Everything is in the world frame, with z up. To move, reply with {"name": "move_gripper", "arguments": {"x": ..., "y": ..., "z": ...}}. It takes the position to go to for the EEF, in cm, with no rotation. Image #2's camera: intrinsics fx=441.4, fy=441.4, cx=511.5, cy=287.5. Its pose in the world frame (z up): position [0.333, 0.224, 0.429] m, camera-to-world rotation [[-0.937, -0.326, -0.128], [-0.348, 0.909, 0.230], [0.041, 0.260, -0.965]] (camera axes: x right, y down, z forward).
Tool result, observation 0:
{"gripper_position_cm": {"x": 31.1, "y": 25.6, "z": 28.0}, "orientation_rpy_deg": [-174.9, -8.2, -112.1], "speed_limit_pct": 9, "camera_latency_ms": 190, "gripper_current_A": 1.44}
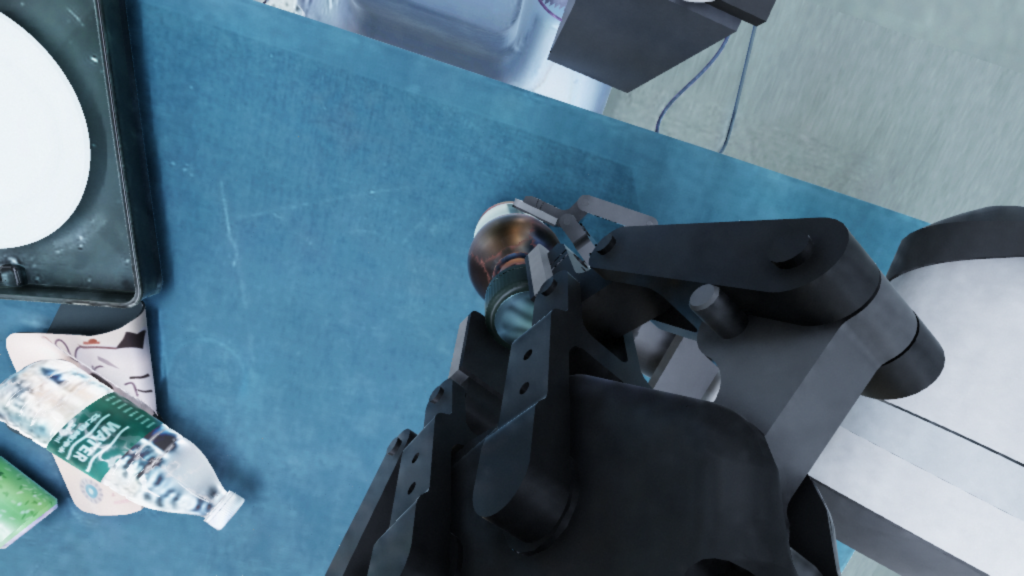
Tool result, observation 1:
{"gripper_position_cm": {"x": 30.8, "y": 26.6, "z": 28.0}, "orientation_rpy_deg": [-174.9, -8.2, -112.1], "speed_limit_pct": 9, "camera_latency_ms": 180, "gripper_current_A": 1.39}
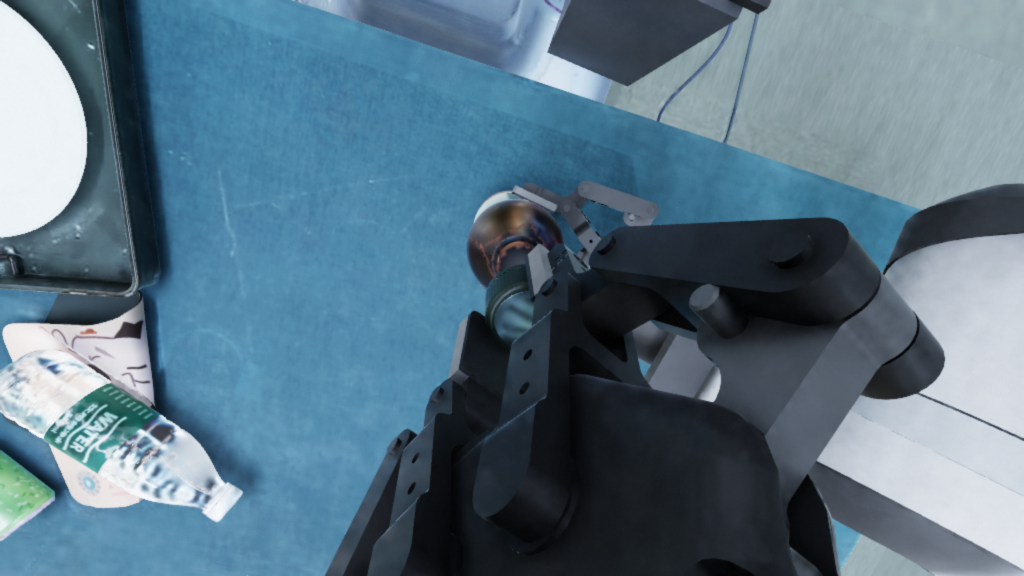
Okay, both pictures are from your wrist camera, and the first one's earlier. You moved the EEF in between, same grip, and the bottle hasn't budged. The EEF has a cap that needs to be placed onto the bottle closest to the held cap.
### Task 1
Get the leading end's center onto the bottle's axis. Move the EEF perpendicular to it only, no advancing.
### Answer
{"name": "move_gripper", "arguments": {"x": 30.2, "y": 27.0, "z": 28.0}}
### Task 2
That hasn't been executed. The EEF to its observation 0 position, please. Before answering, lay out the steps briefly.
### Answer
Now at {"x": 30.8, "y": 26.6, "z": 28.0}
Move by {"x": 0.3, "y": -1.0, "z": 0.0}
x: 30.8 + 0.3 = 31.1
y: 26.6 - 1.0 = 25.6
z: 28.0 + 0.0 = 28.0
So: {"name": "move_gripper", "arguments": {"x": 31.1, "y": 25.6, "z": 28.0}}
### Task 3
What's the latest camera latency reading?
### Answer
180 ms
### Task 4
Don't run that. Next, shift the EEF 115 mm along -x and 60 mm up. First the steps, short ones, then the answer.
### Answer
Now at {"x": 30.8, "y": 26.6, "z": 28.0}
Move by {"x": -11.5, "y": 0.0, "z": 6.0}
x: 30.8 - 11.5 = 19.3
y: 26.6 + 0.0 = 26.6
z: 28.0 + 6.0 = 34.0
So: {"name": "move_gripper", "arguments": {"x": 19.3, "y": 26.6, "z": 34.0}}
